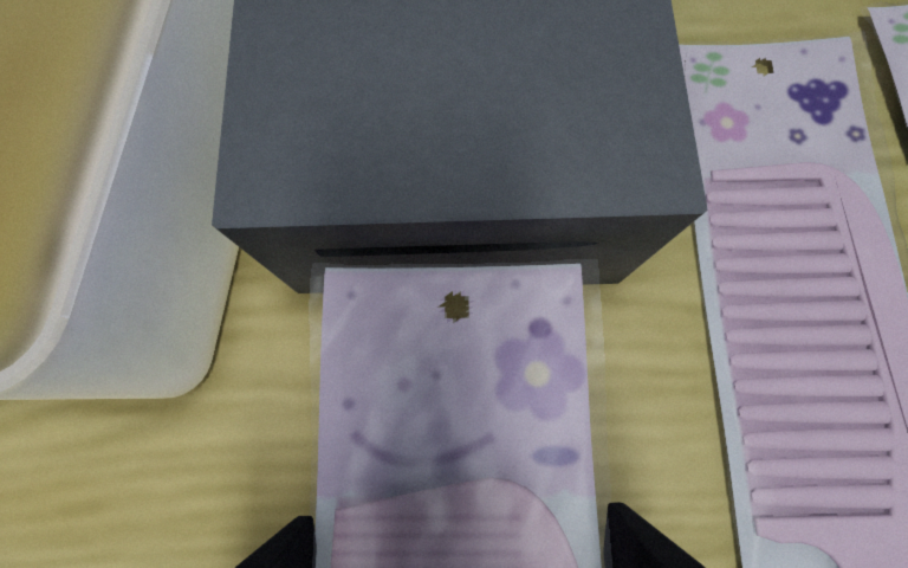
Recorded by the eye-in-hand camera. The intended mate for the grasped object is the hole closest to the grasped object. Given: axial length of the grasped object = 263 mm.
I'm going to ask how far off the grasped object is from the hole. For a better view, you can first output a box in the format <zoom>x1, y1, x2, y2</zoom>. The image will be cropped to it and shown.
<zoom>110, 28, 650, 568</zoom>
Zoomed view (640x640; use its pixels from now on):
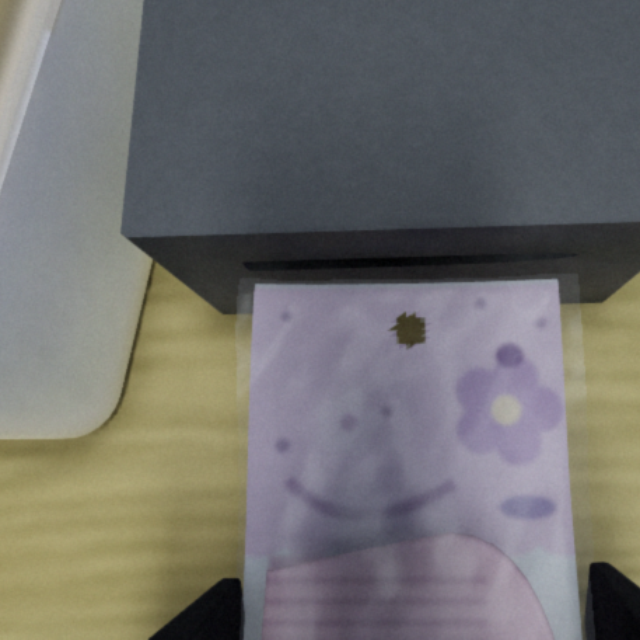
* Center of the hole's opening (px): [411, 261]
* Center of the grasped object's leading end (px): [409, 275]
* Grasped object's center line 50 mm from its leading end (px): [417, 554]
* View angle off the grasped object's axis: 74°
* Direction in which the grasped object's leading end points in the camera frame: [-0.03, -0.97, 0.22]
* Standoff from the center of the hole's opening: 3.6 mm
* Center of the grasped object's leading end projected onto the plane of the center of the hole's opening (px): [408, 257]
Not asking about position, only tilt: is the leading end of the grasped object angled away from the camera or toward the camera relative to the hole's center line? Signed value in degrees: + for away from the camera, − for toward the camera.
-2
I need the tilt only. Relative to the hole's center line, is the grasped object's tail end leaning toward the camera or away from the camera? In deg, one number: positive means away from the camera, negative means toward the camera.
2
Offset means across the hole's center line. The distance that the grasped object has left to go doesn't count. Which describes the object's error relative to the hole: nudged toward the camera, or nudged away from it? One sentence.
It's nudged toward the camera.
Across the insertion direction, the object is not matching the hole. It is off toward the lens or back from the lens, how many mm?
Toward the lens, 2.6 mm.
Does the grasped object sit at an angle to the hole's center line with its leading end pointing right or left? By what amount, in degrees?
0°
